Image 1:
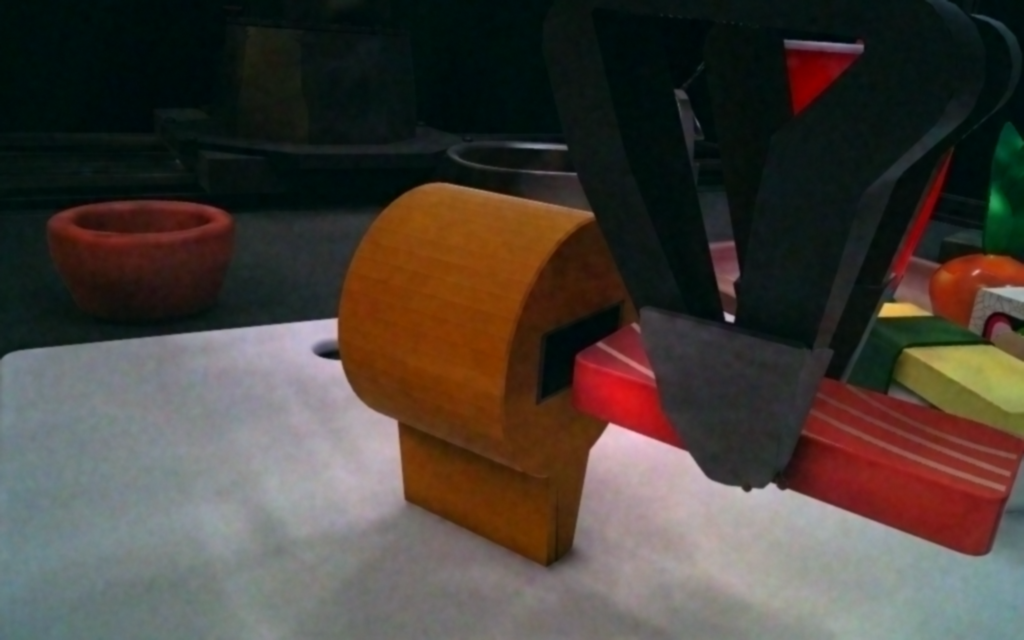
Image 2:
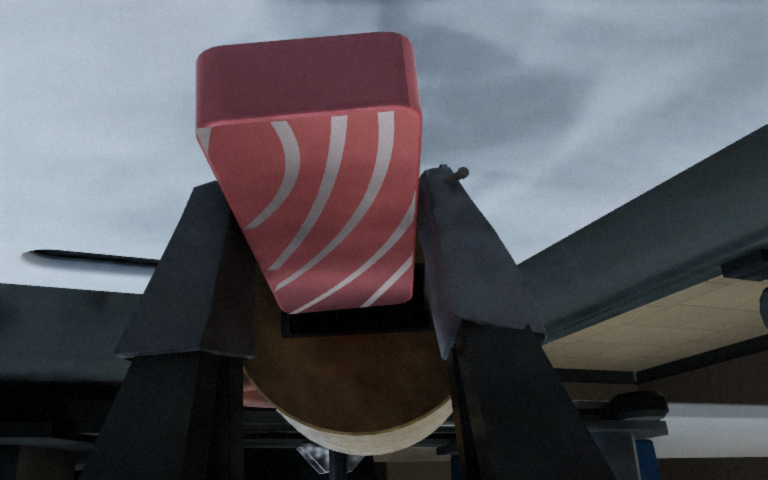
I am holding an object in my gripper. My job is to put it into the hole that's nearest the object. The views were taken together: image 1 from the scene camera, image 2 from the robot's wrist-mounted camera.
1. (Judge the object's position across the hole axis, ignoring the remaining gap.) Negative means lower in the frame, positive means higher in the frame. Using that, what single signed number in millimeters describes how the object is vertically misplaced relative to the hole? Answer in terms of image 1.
-1.3 mm
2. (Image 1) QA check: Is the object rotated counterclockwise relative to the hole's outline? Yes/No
Yes
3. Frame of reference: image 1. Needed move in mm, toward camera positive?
3.2 mm
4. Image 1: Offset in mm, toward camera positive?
-3.2 mm
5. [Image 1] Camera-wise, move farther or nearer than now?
Nearer
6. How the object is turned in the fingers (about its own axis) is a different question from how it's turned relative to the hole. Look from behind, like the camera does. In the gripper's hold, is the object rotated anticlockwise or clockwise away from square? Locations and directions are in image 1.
It's rotated anticlockwise by 2 degrees.
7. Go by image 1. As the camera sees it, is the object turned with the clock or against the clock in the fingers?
against
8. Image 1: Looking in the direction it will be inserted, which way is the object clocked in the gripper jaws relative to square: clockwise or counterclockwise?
Counterclockwise
